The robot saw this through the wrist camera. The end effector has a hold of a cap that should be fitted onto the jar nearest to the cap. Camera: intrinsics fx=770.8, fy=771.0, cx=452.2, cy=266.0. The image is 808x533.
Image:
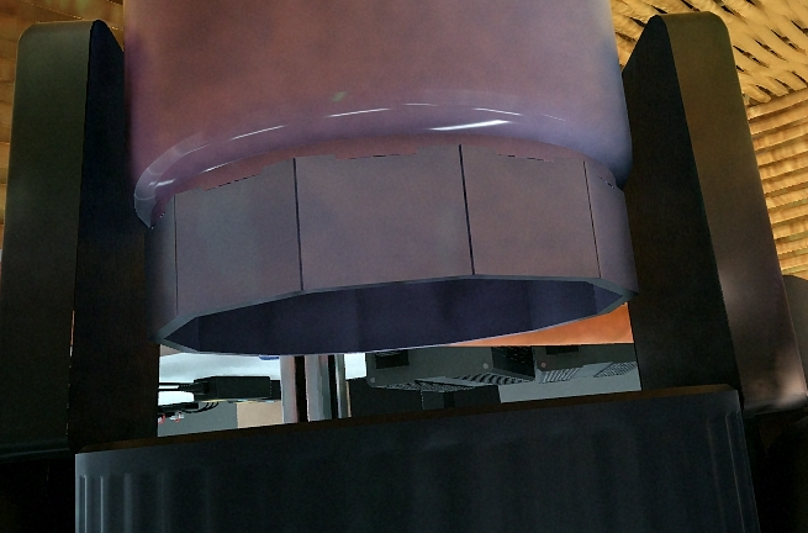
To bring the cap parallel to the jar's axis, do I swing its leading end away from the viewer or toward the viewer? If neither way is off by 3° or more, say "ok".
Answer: ok

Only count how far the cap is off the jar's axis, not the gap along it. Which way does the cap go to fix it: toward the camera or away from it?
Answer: Away from the camera, 8 mm.

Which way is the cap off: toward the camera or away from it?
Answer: Toward the camera, 8 mm.
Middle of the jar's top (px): (399, 326)
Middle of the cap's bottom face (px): (415, 415)
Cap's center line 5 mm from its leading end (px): (420, 476)
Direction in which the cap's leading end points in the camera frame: [-0.09, -0.98, 0.19]
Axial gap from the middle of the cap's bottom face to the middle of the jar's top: 9 mm
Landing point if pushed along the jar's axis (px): (405, 313)
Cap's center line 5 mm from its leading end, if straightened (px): (420, 476)
